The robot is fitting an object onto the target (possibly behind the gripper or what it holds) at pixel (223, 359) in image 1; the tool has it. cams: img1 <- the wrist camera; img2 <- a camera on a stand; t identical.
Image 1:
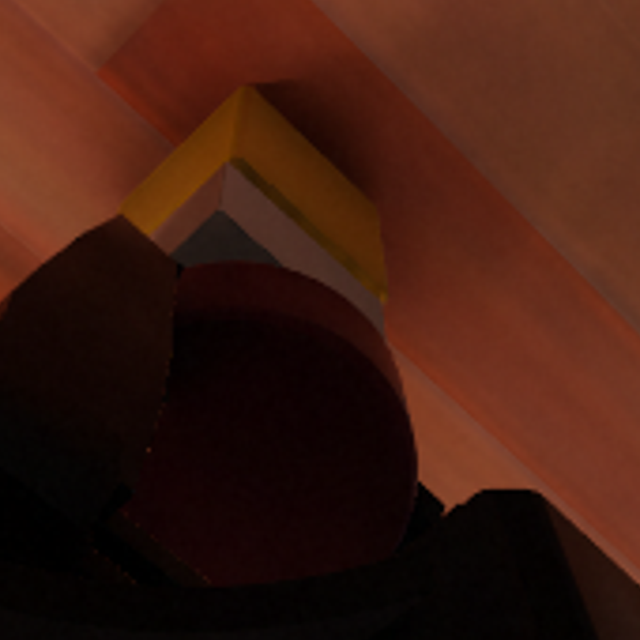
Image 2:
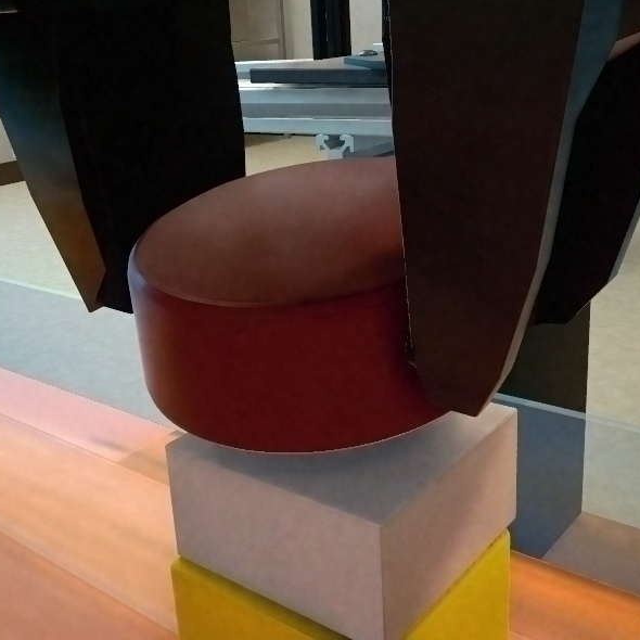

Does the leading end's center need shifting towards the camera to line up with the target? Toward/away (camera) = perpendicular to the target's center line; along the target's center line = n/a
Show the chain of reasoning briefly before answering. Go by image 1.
Image 1: leading end at (231, 420), target at (223, 359)
Image 2: leading end at (322, 348), target at (342, 426)
Let g be the gap along the axis, d the offset away from image 1's camera, and s the offset to the right in image 1
s ≈ 1.8 mm
In image 1 it looks 7.1 mm out along the axis: 0.53 g + 0.85 d - 0.01 s = 7.1
In image 2 it looks 8.8 mm out along the axis: 0.89 g + 0.45 d - 0.01 s = 8.8
Solving: g = 8.3 mm, d = 3.2 mm
=> yes

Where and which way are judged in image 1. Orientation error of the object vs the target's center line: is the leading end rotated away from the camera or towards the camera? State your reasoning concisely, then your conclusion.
If it were straight, the object would be seen about 35° from end-on
It's seen about 27° from end-on
Its rear end leans 35 - 27 = 8° towards the camera, so its leading end points away from the camera
=> away

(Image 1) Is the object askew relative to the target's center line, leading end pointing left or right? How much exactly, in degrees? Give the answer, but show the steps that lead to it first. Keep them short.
Leading end at (231, 420)
10 mm back along its center line: (235, 461)
If it were straight, that would be at (226, 473)
The difference has a component of 8.0 px right
At about 9.1 px/mm, that's 8.0 / 9.1 = 0.9 mm
Its rear end leans asin(0.9 / 10) = 5° that way, so its leading end points left
=> 5° left

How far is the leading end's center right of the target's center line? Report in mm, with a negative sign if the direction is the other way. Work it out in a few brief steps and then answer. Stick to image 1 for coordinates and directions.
Leading end at (231, 420), target at (223, 359)
Gap along the axis ≈ 8.3 mm
Pushed straight on, it lands at (235, 381)
Its miss has a component of 14.2 px right
Scale that way ≈ 8.07 px/mm
Offset = 14.2 / 8.07 = 1.8 mm
=> 1.8
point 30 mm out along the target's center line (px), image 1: (204, 519)
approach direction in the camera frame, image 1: [0.05, -0.49, 0.87]
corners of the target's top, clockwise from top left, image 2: (160, 444), (317, 358), (521, 407), (380, 527)
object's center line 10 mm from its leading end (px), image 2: (310, 270)
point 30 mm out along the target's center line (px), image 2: (329, 163)
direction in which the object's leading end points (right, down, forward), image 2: [0.17, 0.88, 0.44]
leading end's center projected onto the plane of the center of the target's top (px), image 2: (326, 414)

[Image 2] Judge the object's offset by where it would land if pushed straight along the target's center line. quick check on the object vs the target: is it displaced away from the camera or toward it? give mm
away from the camera, 3.1 mm

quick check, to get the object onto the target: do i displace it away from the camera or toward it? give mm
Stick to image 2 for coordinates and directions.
toward the camera, 3.1 mm
